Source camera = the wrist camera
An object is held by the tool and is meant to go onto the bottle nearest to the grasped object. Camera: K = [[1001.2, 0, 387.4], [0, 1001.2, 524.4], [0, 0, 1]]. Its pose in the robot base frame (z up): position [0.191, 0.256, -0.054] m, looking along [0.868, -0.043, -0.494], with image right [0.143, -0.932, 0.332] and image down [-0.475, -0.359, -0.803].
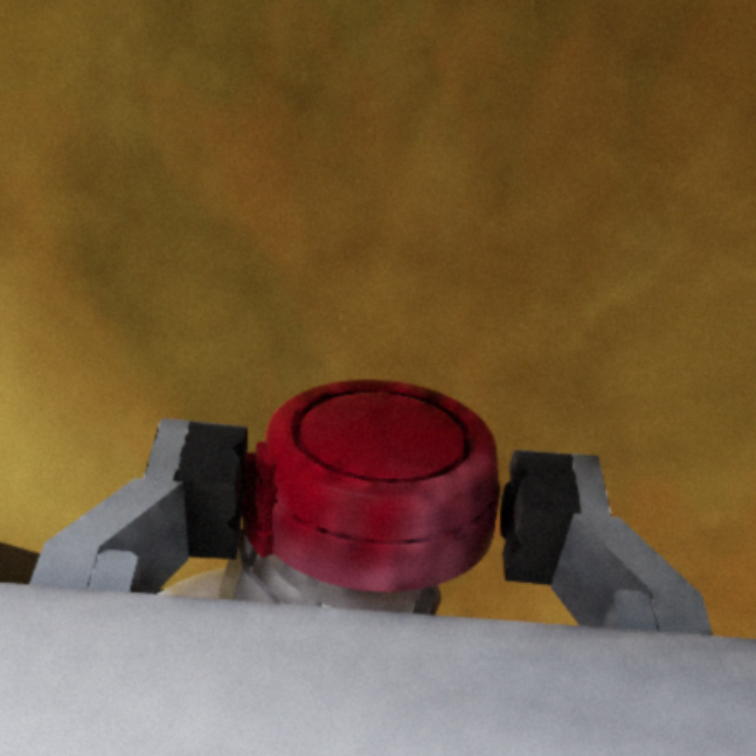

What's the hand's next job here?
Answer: Swing the object's tail end 14° right and 7° to the far side, pivoting on its bottom. Shift the object 1 mm left and 2 mm to the near side. Then guide it straight on.
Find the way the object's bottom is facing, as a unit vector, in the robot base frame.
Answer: [0.11, -0.24, -0.96]
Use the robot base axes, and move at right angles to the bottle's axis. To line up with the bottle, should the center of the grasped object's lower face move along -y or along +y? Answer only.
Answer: +y
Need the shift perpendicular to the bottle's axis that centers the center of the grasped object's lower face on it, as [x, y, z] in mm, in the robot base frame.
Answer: [-2.0, 1.4, 0.0]
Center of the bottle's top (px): (344, 560)
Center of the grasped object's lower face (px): (368, 518)
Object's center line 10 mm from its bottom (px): (372, 472)
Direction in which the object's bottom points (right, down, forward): [-0.08, 0.81, 0.58]
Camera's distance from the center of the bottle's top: 18.6 cm
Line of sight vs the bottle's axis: 58°
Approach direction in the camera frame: [-0.33, 0.80, 0.49]
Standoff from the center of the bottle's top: 9 mm
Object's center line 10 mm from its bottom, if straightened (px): (386, 472)
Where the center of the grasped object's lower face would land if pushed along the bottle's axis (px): (353, 557)
